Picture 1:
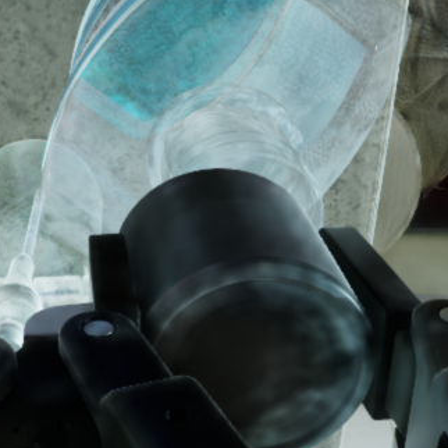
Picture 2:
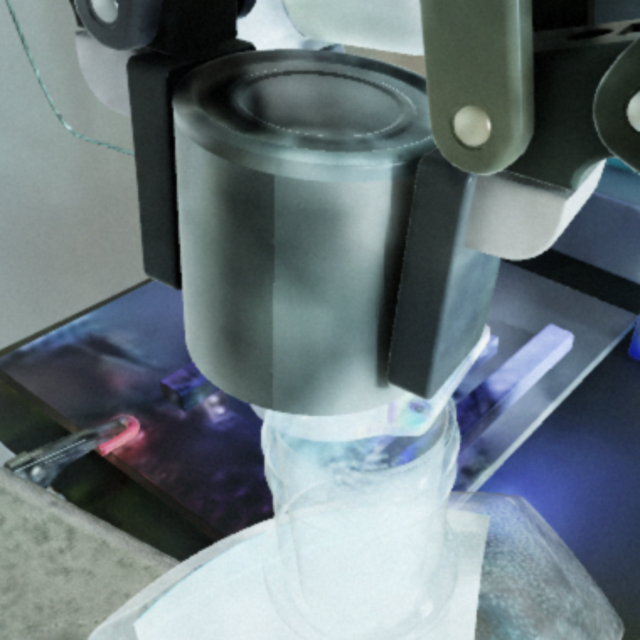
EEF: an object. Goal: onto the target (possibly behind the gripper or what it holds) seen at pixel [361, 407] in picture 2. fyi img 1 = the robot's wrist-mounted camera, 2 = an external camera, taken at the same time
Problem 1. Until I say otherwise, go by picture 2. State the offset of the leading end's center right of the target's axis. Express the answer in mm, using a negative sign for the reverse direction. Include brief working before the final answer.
Leading end at (314, 333), target at (361, 407)
Gap along the axis ≈ 14.1 mm
Pushed straight on, it lands at (317, 394)
Its miss has a component of 44.1 px left
Scale that way ≈ 5.5 px/mm
Offset = 44.1 / 5.5 = 8.0 mm
So: -8.0

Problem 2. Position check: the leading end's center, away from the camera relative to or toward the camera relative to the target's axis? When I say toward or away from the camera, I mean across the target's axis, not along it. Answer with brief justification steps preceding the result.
Picture 2: leading end at (314, 333), target at (361, 407)
Picture 1: leading end at (213, 258), target at (246, 225)
Let g be the gap along the axis, d the offset away from picture 2's camera, and s the offset to the right in picture 2
s ≈ -8.0 mm
In picture 2 it looks 12.7 mm out along the axis: 0.74 g + 0.67 d + 0.03 s = 12.7
In picture 1 it looks 4.7 mm out along the axis: 0.45 g - 0.87 d - 0.2 s = 4.7
Solving: g = 14.1 mm, d = 3.7 mm
So: Away

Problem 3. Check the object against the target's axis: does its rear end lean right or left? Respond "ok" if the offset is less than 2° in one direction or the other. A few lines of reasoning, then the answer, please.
Leading end at (314, 333)
30 mm back along its center line: (320, 174)
If it were straight, that would be at (307, 172)
The difference has a component of 13.6 px right
At about 6.74 px/mm, that's 13.6 / 6.74 = 2.0 mm
Its rear end leans asin(2.0 / 30) = 4° that way, so its leading end points left
So: Right

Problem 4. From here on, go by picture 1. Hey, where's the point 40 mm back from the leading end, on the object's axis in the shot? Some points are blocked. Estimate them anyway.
(254, 364)

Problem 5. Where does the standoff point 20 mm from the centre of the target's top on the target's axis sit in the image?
(260, 267)

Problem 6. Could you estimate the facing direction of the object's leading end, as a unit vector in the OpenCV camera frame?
[-0.01, -0.38, 0.92]

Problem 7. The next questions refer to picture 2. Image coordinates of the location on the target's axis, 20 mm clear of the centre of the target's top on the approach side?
(361, 317)

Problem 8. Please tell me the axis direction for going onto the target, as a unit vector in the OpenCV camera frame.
[-0.04, 0.79, 0.62]

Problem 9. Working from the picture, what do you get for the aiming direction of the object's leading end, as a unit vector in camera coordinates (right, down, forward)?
[-0.11, 0.78, 0.62]

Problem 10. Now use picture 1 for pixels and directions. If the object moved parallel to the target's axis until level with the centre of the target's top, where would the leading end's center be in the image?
(207, 230)
